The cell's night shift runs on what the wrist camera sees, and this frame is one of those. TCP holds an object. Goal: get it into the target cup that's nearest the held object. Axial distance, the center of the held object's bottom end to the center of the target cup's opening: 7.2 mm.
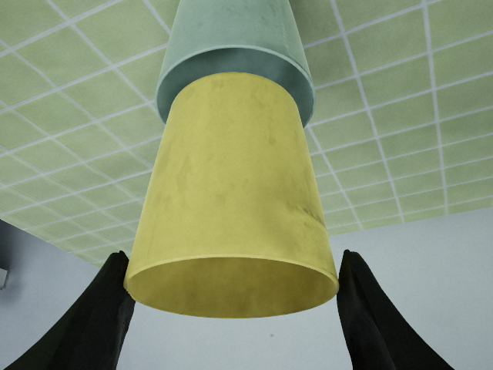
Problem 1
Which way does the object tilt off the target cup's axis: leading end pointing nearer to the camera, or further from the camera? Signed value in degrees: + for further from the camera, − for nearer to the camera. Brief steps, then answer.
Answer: If it were straight, the object would be seen about 50° from end-on
It's seen about 50° from end-on
Its back end leans 50 - 50 = 0°
=> 0
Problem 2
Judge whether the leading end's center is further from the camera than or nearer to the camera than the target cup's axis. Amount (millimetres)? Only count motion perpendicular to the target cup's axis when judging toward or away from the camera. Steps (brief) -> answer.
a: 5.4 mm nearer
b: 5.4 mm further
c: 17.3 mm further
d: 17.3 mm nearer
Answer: Leading end at (234, 113), target cup at (236, 108)
Gap along the axis ≈ 7.2 mm
Pushed straight in, it lands at (234, 101)
Its miss has a component of 7.7 px nearer to the camera
Scale that way ≈ 1.43 px/mm
Offset = 7.7 / 1.43 = 5.4 mm
=> a
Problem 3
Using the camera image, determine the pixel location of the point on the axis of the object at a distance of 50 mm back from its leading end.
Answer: (233, 212)
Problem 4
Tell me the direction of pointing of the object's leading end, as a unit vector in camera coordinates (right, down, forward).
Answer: [-0.01, -0.87, 0.50]
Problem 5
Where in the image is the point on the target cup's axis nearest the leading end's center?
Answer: (236, 120)
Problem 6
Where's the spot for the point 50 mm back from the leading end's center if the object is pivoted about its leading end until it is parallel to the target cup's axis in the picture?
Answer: (235, 211)
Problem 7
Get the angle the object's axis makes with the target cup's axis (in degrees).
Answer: 1°
